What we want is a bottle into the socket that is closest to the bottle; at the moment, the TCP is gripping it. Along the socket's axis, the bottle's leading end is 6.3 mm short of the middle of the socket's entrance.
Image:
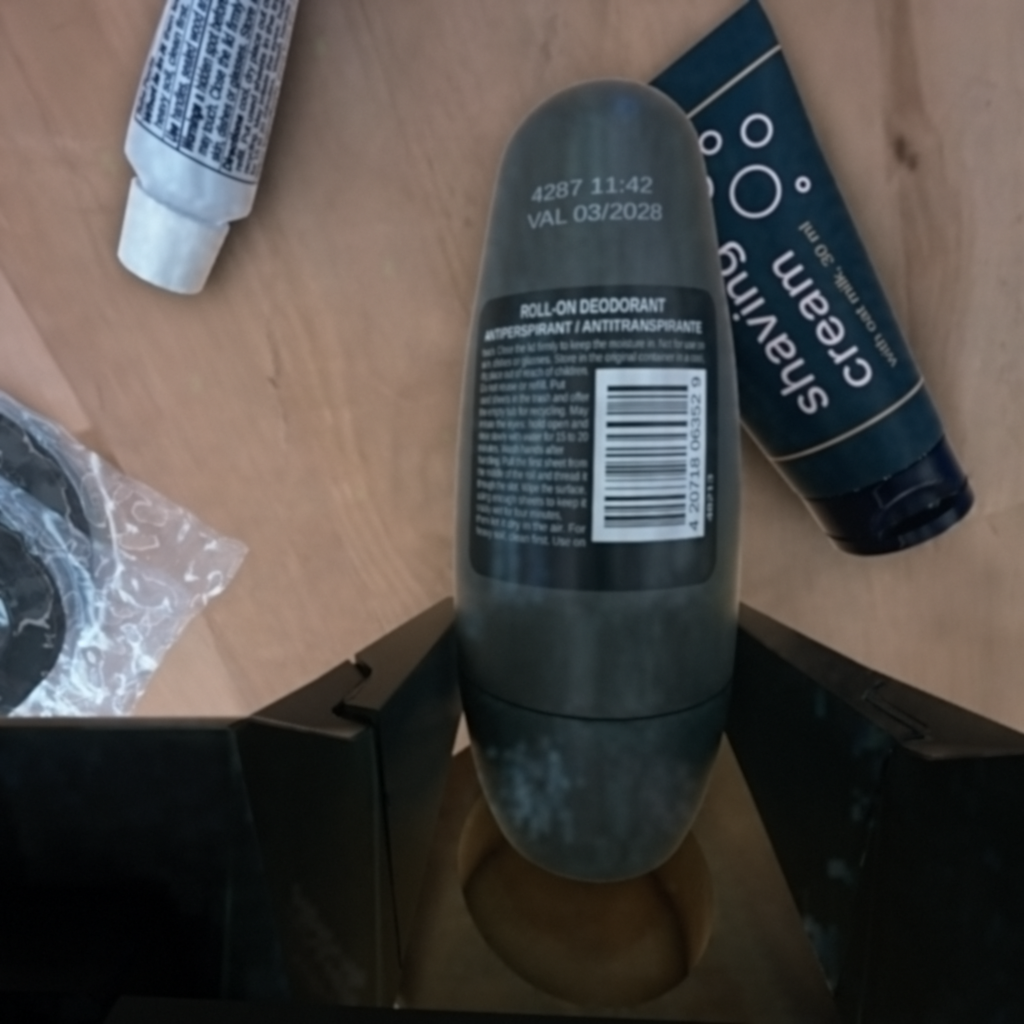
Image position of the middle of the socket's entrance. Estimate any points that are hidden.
(584, 858)

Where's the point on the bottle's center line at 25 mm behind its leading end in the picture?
(590, 680)

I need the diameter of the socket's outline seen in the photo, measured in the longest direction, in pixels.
274

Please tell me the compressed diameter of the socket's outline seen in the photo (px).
228

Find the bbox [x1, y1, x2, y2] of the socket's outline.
[458, 758, 713, 1008]

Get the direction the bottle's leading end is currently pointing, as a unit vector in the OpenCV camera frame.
[0.01, 0.99, 0.16]

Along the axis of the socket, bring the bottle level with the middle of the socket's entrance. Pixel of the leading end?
(583, 840)

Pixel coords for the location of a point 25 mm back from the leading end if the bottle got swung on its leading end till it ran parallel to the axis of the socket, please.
(609, 702)

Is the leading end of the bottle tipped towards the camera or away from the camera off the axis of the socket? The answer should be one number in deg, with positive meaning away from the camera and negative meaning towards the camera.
-12

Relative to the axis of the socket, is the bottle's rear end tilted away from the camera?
yes

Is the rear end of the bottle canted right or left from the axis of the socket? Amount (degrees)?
9° left

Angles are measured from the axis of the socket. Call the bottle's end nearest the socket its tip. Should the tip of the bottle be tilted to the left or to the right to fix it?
The tip should be tilted to the left.

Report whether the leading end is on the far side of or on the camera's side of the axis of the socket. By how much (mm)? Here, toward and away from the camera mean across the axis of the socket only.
3.3 mm to the far side
